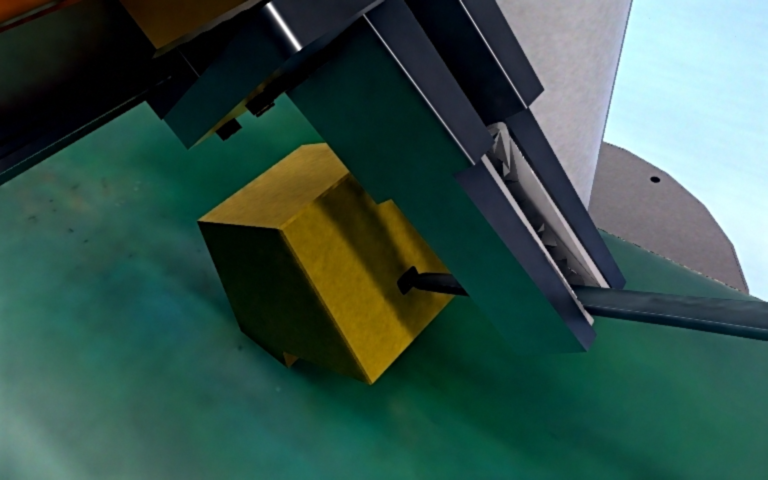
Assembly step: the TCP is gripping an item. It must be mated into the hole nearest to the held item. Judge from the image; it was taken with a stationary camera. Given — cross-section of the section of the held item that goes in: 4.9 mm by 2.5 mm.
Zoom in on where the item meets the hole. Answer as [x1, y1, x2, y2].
[380, 250, 480, 350]
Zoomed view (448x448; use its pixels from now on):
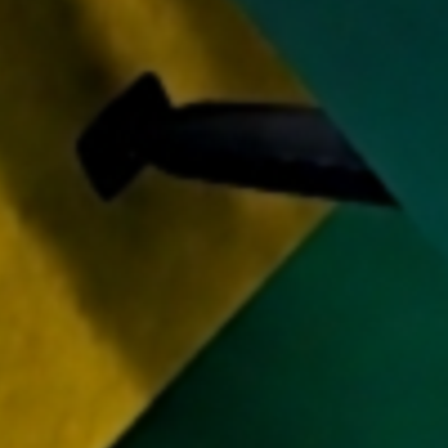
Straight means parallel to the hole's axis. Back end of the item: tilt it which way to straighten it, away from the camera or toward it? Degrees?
Toward the camera, 4.7°
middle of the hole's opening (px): (128, 135)
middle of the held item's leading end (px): (132, 133)
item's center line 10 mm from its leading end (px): (282, 151)
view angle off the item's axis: 47.8°
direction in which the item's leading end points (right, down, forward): [-0.71, -0.04, 0.71]
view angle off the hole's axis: 43.0°
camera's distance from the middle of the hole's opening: 14.5 cm
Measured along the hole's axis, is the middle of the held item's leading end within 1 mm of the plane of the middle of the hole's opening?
yes
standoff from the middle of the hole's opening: 0 mm
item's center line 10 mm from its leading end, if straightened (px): (269, 156)
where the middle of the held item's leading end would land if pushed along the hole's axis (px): (127, 133)
